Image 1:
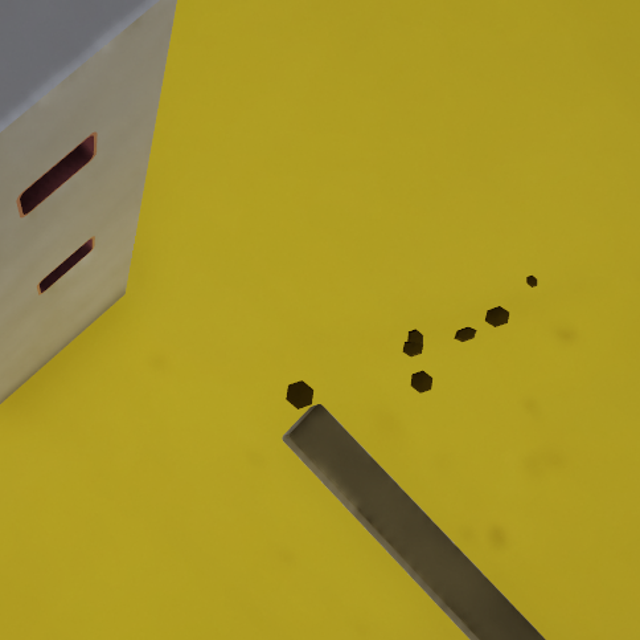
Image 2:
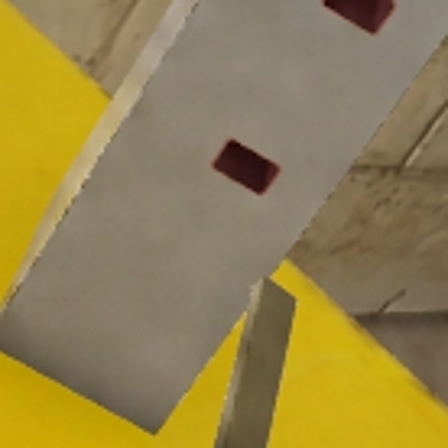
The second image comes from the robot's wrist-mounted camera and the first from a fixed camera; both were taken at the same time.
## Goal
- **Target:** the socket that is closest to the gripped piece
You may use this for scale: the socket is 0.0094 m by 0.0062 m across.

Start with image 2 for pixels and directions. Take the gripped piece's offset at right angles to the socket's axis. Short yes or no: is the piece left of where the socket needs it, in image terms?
No
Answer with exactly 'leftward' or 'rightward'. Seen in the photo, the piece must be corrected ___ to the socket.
leftward
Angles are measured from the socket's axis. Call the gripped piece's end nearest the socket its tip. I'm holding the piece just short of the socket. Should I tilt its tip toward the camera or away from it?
Away from the camera.
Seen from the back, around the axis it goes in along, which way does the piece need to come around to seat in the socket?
Counterclockwise
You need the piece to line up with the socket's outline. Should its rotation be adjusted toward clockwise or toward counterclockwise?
It should be adjusted toward counterclockwise.
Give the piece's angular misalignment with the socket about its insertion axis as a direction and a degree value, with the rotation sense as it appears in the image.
clockwise 9.0 deg
